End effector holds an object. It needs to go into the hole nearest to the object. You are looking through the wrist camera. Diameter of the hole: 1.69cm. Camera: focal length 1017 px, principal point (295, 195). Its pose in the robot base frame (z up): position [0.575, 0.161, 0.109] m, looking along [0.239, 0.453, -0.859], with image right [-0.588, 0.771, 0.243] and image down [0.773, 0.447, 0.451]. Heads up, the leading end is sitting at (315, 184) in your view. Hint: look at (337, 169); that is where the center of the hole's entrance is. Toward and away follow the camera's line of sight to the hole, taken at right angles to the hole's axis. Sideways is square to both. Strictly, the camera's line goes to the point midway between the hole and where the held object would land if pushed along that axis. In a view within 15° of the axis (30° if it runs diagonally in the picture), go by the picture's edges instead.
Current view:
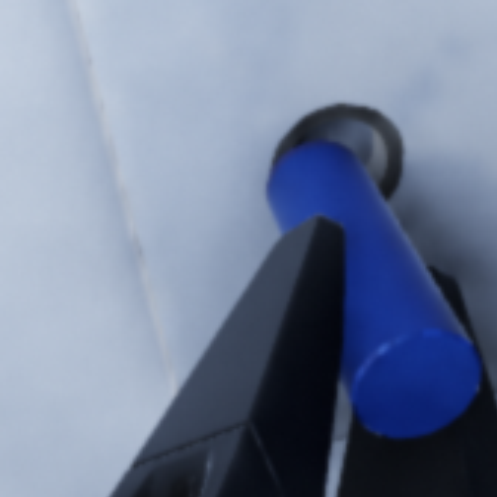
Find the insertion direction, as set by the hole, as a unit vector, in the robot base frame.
[0.00, 0.00, -1.00]
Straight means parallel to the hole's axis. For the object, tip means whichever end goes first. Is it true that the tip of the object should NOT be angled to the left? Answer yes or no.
no
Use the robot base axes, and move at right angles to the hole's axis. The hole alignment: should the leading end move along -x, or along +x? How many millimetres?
-x, 3.7 mm
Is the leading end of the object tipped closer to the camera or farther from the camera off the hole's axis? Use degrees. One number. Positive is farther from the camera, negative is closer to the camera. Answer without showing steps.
-1.3
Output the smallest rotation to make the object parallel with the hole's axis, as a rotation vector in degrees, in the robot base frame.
[0, -2, 0]
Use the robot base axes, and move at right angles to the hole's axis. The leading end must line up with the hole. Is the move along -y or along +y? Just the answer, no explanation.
+y
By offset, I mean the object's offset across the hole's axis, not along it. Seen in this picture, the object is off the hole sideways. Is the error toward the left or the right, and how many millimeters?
Toward the left, 4.3 mm
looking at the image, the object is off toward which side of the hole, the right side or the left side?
the left side
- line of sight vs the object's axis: 32.2 deg
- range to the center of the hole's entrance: 16.1 cm
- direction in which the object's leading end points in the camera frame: [-0.22, -0.49, 0.85]
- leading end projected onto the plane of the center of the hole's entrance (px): (313, 181)
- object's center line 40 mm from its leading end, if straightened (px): (399, 328)
